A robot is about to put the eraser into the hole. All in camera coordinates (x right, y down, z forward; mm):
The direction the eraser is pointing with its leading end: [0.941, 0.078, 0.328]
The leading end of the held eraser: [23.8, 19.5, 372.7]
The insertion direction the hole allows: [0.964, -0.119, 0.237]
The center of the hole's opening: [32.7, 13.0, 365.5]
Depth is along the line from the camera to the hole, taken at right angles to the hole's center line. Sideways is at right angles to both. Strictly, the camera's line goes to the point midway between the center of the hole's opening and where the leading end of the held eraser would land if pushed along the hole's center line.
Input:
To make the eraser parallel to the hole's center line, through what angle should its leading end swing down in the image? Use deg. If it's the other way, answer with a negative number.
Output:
-11

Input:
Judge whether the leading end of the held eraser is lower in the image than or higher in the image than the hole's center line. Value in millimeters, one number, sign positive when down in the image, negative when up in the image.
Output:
4.8

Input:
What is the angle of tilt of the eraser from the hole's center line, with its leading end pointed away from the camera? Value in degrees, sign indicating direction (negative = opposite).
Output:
6

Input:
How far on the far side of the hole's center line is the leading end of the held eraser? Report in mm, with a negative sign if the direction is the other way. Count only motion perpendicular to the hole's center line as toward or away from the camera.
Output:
9.6
